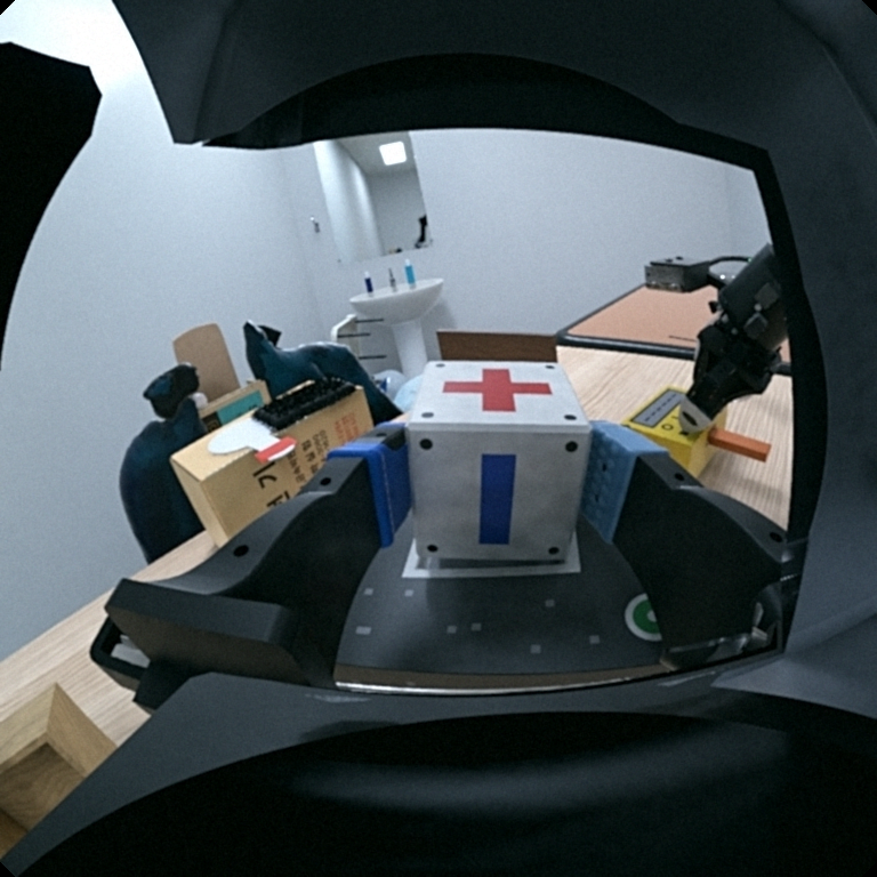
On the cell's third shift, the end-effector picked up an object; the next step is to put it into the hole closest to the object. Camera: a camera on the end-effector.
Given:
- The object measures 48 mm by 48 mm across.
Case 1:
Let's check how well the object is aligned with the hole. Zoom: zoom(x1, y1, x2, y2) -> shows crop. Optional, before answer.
zoom(340, 350, 620, 630)
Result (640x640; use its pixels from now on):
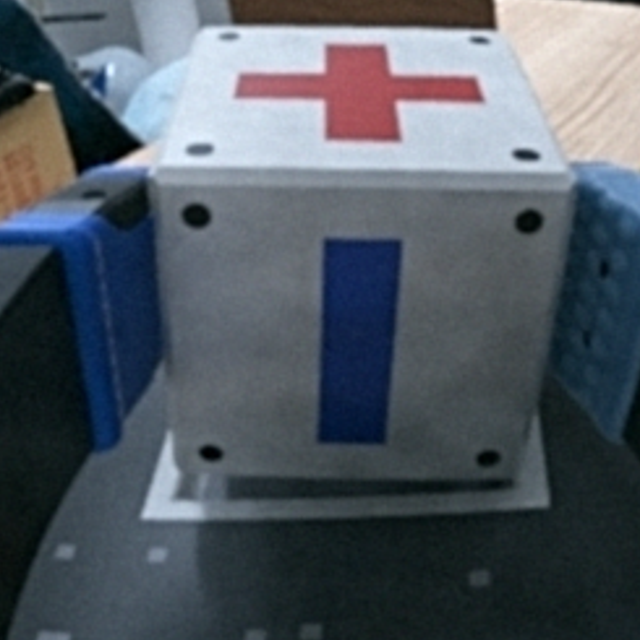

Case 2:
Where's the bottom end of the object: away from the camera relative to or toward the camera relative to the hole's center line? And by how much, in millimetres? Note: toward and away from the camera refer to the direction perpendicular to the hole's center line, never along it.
toward, 4.0 mm

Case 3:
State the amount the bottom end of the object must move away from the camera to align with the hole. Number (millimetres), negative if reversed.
4.0

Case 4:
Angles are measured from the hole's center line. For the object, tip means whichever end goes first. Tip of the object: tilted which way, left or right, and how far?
9° to the left

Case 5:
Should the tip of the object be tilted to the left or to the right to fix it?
The tip should be tilted to the right.

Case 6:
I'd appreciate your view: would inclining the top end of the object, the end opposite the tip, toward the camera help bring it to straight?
No

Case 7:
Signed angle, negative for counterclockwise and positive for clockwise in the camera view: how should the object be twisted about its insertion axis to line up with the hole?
4°

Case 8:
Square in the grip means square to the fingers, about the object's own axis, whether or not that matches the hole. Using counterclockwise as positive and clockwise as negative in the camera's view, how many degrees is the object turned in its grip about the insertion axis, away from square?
-3°

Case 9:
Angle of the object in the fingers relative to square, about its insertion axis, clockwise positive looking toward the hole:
+3°
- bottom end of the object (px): (347, 373)
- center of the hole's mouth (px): (352, 385)
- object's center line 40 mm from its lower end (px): (357, 142)
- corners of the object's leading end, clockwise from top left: (209, 281), (480, 286), (521, 486), (172, 479)
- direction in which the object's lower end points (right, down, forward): [0.03, 0.86, 0.50]
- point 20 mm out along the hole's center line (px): (337, 284)
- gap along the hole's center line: 6.0 mm
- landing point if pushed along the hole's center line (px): (351, 402)
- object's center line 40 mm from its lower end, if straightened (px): (311, 140)
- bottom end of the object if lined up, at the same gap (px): (348, 357)
